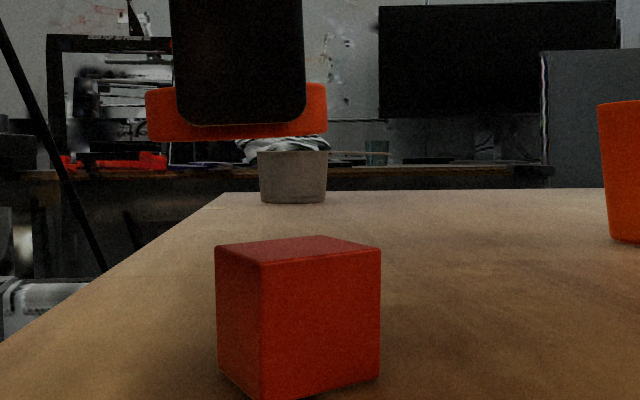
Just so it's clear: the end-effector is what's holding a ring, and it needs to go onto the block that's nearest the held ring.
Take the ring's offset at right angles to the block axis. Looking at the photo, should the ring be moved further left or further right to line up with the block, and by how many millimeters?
Further right, 12.2 mm
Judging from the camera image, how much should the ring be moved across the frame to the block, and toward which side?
12.2 mm toward the right
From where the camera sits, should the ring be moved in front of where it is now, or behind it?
behind
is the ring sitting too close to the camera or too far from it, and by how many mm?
too close to the camera, 19.0 mm
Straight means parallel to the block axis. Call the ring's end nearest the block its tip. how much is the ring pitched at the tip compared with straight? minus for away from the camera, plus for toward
-3°
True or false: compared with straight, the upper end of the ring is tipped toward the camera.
True
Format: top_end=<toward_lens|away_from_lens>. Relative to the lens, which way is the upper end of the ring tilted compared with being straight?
top_end=toward_lens
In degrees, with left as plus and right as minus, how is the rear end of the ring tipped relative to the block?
+3°
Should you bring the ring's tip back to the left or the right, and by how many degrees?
The left, 3°
